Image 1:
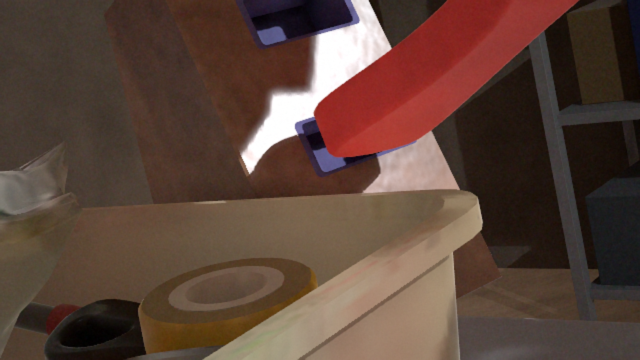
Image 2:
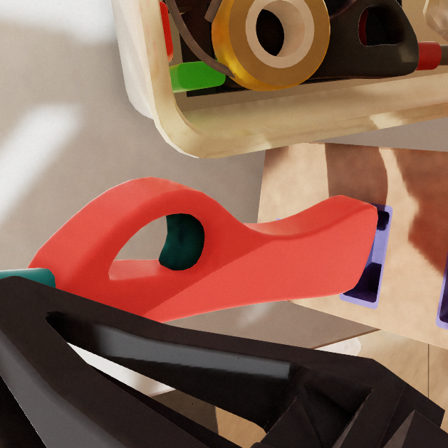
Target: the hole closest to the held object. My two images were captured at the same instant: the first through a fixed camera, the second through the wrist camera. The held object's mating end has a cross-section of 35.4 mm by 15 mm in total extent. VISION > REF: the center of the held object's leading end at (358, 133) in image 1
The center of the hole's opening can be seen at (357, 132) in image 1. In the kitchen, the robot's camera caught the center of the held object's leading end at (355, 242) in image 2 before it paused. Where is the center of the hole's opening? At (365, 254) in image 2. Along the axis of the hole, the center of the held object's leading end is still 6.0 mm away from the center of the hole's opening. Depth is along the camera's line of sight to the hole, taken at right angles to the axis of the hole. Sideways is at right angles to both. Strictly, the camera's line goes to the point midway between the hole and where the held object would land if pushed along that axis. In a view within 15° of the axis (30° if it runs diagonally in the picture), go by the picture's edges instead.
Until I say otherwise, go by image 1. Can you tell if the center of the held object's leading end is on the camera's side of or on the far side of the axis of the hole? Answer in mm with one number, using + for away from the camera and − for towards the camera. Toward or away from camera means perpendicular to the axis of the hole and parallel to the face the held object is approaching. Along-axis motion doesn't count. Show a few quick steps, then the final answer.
Image 1: leading end at (358, 133), hole at (357, 132)
Image 2: leading end at (355, 242), hole at (365, 254)
Let g be the gap along the axis, d the offset away from image 1's camera, and s the offset downward in image 1
s ≈ 0.3 mm
In image 1 it looks -0.1 mm out along the axis: 0.63 g + 0.78 d = -0.1
In image 2 it looks -4.9 mm across the axis (down is positive): 1.0 d - 0.03 s = -4.9
Solving: g = 5.9 mm, d = -4.9 mm
Answer: -4.9
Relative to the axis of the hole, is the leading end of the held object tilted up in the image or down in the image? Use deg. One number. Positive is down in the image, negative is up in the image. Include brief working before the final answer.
Leading end at (358, 133)
50 mm back along its center line: (446, 50)
If it were straight, that would be at (455, 64)
The difference has a component of 16.6 px up in the image
At about 3.79 px/mm, that's 16.6 / 3.79 = 4.4 mm
Its rear end leans asin(4.4 / 50) = 5° that way, so its leading end points down in the image
Answer: 5
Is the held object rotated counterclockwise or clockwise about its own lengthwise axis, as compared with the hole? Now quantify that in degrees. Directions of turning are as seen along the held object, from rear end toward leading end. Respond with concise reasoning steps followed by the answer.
Across its leading end, its midline runs from (349, 111) to (366, 155)
Matched to the hole, that would run from (346, 112) to (369, 155)
So it's rolled about 8° clockwise
Answer: Clockwise, 8°
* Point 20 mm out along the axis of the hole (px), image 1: (392, 107)
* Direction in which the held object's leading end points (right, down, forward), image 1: [-0.44, 0.40, 0.80]
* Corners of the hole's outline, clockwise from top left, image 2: (354, 206), (390, 212), (375, 303), (341, 294)
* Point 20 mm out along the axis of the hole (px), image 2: (336, 256)
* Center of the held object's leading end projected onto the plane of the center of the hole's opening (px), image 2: (363, 242)
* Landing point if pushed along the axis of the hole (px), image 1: (348, 140)
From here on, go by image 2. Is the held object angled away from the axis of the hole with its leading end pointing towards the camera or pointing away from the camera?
Away
